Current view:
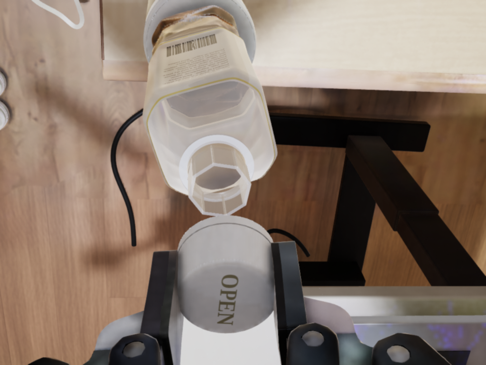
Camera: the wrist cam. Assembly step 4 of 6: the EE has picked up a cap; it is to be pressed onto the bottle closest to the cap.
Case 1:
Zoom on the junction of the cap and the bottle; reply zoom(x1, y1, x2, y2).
zoom(40, 60, 320, 340)
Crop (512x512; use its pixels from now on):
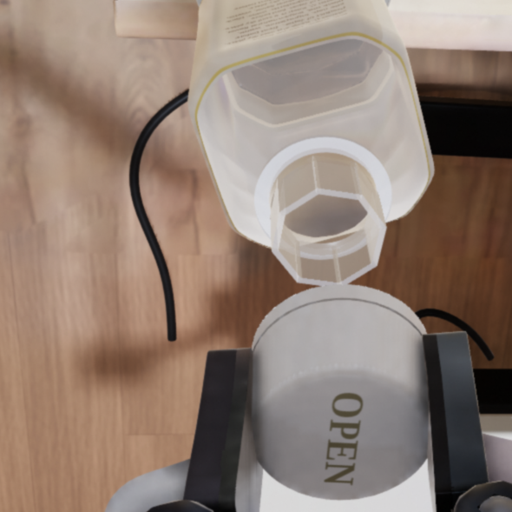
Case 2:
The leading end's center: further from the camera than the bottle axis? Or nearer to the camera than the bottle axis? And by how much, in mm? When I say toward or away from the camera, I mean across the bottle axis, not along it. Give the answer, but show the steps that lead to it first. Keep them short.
Leading end at (340,354), bottle at (328,239)
Gap along the axis ≈ 53.3 mm
Pushed straight on, it lands at (322,213)
Its miss has a component of 26.6 px nearer to the camera
Scale that way ≈ 4.01 px/mm
Offset = 26.6 / 4.01 = 6.6 mm
=> nearer, 6.6 mm
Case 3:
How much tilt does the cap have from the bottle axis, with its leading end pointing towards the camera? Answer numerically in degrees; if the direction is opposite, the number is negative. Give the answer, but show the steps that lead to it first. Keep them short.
Leading end at (340,354)
20 mm back along its center line: (342,436)
If it were straight, that would be at (350,427)
The difference has a component of 8.0 px further from the camera
At about 4.98 px/mm, that's 8.0 / 4.98 = 1.6 mm
Its tail end leans asin(1.6 / 20) = 5° that way, so its leading end points nearer to the camera
=> +5
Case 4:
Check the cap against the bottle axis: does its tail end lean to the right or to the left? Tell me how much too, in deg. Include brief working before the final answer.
Leading end at (340,354)
20 mm back along its center line: (342,436)
If it were straight, that would be at (350,427)
The difference has a component of 9.0 px to the left
At about 6.32 px/mm, that's 9.0 / 6.32 = 1.4 mm
Its tail end leans asin(1.4 / 20) = 4° that way, so its leading end points to the right
=> left, 4°
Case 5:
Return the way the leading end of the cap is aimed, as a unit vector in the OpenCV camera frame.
[-0.04, -0.55, 0.84]
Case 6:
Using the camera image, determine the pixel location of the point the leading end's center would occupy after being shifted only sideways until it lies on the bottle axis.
(348,384)
